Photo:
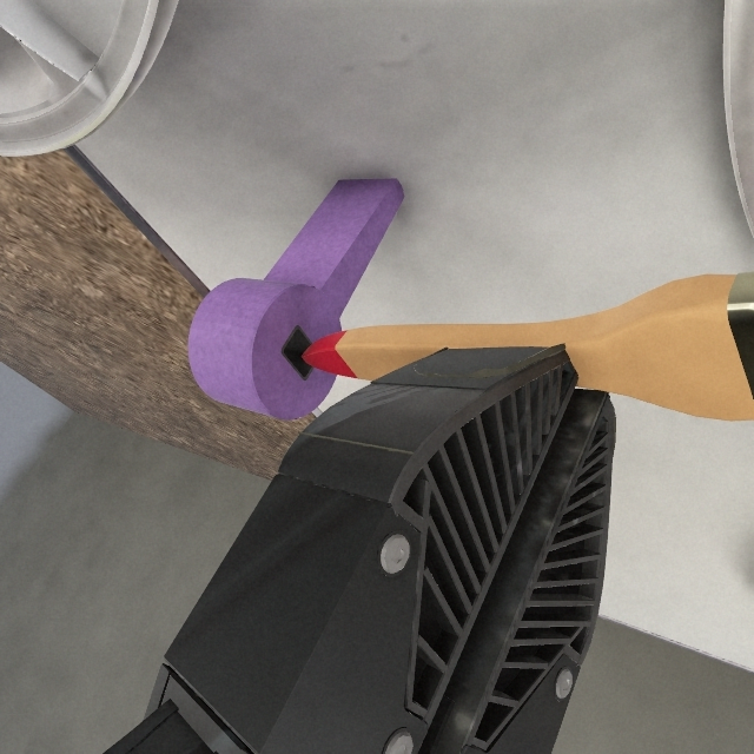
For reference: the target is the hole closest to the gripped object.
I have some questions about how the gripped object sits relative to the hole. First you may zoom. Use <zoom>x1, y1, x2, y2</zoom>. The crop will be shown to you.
<zoom>230, 220, 440, 430</zoom>
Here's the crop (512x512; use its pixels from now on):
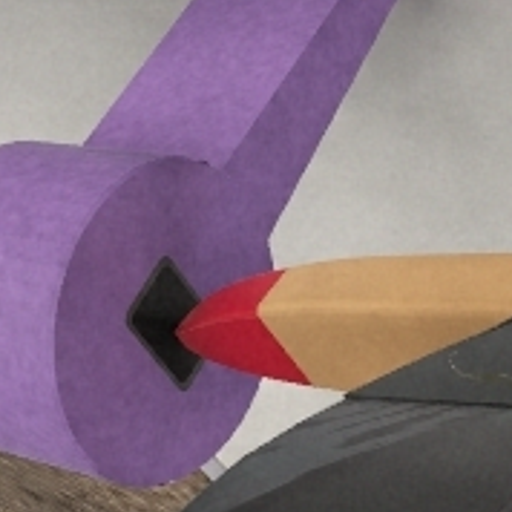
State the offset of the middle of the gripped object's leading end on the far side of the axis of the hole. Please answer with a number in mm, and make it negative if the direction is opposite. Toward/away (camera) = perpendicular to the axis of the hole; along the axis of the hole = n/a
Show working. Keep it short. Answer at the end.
Leading end at (191, 329), hole at (175, 325)
Gap along the axis ≈ 2.5 mm
Pushed straight in, it lands at (174, 325)
Its miss has a component of 0.4 px toward the camera
Scale that way ≈ 5.92 px/mm
Offset = 0.4 / 5.92 = 0.1 mm
Final answer: -0.1
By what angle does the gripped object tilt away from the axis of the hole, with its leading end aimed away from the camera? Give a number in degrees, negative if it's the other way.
16
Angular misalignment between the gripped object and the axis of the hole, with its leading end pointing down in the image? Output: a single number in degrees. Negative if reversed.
6
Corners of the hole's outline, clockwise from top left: (166, 261), (217, 329), (183, 386), (129, 320)
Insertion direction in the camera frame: [-0.82, -0.17, 0.54]
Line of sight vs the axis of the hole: 49°
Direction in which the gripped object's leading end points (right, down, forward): [-0.66, -0.02, 0.75]
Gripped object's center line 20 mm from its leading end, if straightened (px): (339, 357)
